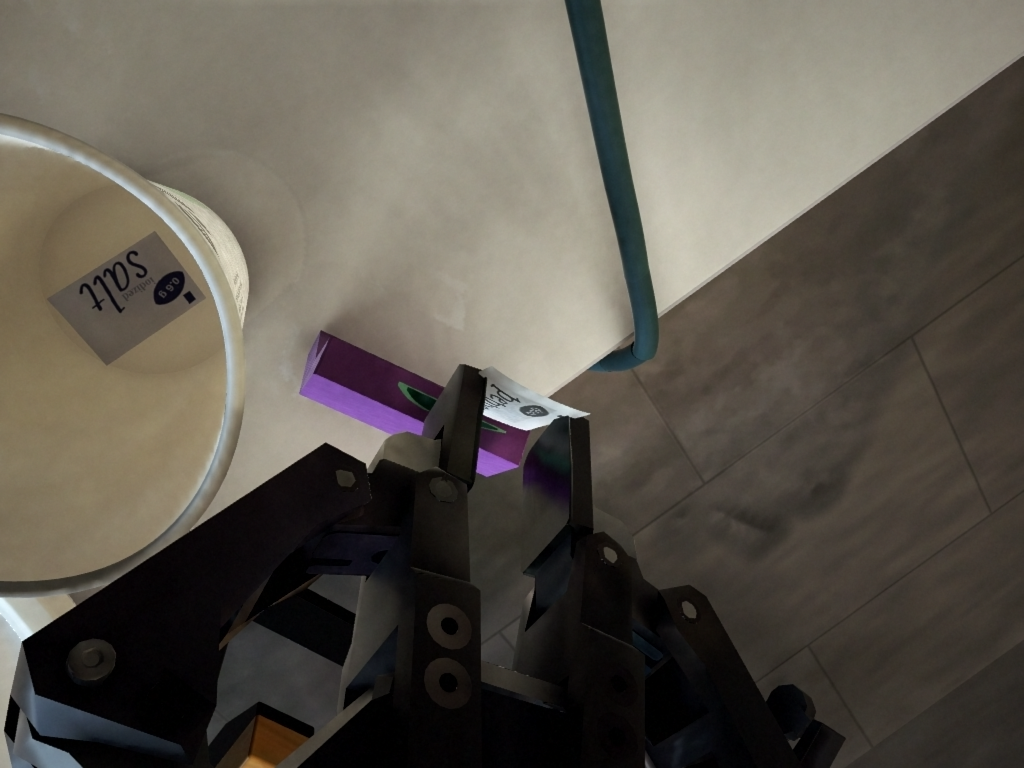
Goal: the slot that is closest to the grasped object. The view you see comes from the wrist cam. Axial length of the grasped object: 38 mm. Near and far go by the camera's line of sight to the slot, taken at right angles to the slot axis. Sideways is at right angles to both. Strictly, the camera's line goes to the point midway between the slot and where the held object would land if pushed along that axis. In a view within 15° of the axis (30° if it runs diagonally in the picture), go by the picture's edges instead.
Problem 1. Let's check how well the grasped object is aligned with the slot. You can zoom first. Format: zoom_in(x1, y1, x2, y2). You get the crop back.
zoom_in(340, 270, 570, 500)
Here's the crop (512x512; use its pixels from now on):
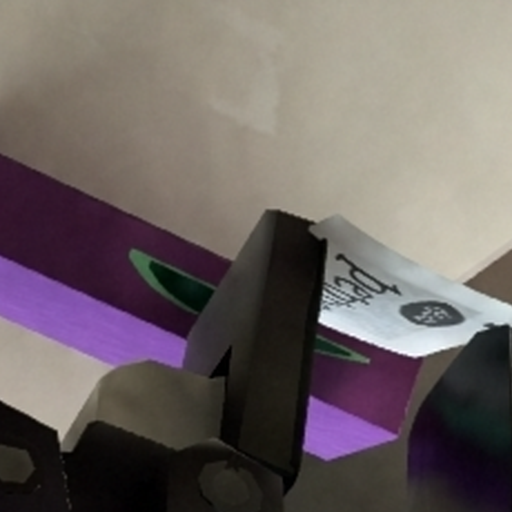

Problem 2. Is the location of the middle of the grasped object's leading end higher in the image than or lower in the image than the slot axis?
lower

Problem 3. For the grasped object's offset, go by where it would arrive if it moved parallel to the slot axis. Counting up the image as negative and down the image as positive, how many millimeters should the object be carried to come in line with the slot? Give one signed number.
-4 mm

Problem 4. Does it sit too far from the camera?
Yes.

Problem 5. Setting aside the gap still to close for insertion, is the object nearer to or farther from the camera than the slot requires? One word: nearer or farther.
farther

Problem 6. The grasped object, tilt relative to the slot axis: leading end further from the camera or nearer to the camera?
further

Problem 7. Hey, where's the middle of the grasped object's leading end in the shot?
[320, 318]

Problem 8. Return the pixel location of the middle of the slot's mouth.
[248, 320]

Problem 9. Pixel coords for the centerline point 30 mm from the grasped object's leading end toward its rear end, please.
[417, 284]

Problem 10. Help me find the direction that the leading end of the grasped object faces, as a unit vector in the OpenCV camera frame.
[-0.38, 0.16, 0.91]

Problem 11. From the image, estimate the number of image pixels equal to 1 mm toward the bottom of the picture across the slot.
8.1

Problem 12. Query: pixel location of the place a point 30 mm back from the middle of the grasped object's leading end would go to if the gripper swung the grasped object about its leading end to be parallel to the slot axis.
[424, 263]

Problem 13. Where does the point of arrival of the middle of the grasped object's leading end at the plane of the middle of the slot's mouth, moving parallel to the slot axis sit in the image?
[312, 322]

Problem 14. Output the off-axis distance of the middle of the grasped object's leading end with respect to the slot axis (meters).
0.009 m
